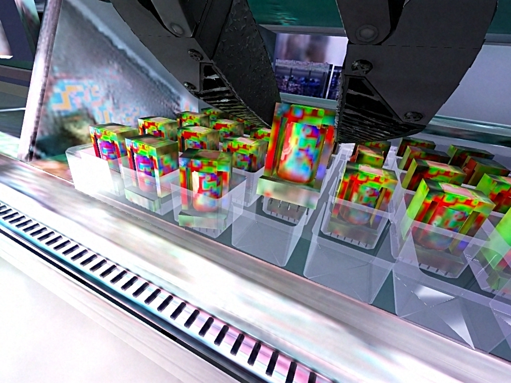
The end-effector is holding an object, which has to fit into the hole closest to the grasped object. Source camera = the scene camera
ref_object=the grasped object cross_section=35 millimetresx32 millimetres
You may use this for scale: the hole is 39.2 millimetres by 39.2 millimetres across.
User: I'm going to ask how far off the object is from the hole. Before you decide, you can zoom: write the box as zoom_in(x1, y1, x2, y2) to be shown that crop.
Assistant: zoom_in(150, 100, 360, 310)
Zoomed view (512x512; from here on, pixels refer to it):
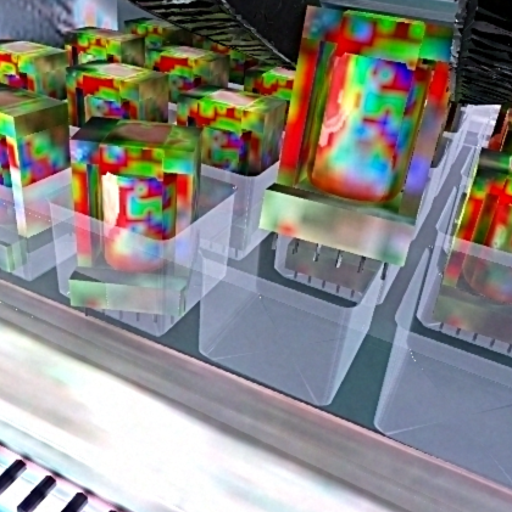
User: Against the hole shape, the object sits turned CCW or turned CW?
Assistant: CCW
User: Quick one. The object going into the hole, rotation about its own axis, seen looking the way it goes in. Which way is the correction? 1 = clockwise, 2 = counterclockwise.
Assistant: 1
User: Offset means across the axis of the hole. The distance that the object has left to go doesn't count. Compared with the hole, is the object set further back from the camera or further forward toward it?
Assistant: Further forward
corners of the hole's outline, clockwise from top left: [193, 253], [265, 194], [399, 234], [354, 311]
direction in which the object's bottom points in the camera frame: [-0.16, 0.93, 0.34]
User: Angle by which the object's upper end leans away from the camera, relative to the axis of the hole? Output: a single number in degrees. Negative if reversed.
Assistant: 9
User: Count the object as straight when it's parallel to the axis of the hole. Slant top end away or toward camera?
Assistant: toward
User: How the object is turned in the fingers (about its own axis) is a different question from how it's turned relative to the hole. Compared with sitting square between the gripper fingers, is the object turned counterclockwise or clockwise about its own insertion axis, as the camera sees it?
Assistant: Counterclockwise
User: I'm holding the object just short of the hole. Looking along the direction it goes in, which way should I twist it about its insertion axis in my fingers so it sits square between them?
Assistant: Clockwise
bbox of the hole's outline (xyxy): [193, 194, 399, 311]
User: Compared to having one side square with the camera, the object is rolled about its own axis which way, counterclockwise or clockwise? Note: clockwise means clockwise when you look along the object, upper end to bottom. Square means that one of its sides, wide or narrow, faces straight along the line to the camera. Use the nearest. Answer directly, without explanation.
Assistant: clockwise
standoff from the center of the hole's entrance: 3.8 mm
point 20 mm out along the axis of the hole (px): [314, 171]
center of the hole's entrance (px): [303, 243]
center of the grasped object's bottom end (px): [339, 242]
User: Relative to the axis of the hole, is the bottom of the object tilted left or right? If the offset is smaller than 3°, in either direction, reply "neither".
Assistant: neither
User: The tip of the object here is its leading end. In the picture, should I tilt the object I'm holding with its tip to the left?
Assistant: No
